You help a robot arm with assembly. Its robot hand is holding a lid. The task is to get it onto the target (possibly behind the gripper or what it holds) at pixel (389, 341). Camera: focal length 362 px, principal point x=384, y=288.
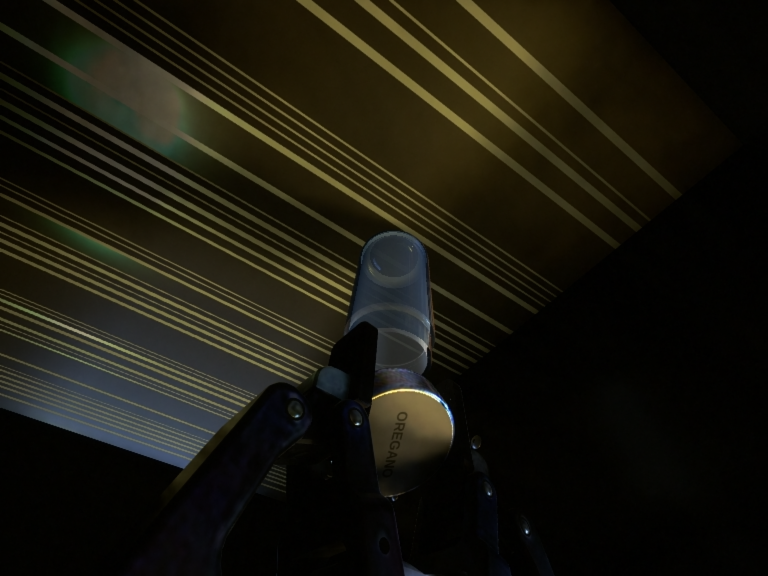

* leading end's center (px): x=385, y=420
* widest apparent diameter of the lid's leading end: 120 px
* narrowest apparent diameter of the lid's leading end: 97 px
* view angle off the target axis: 44°
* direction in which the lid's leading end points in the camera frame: [-0.26, -0.26, 0.93]
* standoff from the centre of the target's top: 42.2 mm
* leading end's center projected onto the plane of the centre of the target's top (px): x=390, y=341
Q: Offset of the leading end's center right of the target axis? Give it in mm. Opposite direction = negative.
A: 0.5
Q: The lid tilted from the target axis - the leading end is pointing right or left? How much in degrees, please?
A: left, 17°
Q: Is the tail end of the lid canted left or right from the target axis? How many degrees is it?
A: right, 17°
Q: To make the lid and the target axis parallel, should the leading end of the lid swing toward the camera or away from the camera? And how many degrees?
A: toward, 21°
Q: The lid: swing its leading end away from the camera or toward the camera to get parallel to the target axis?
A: toward
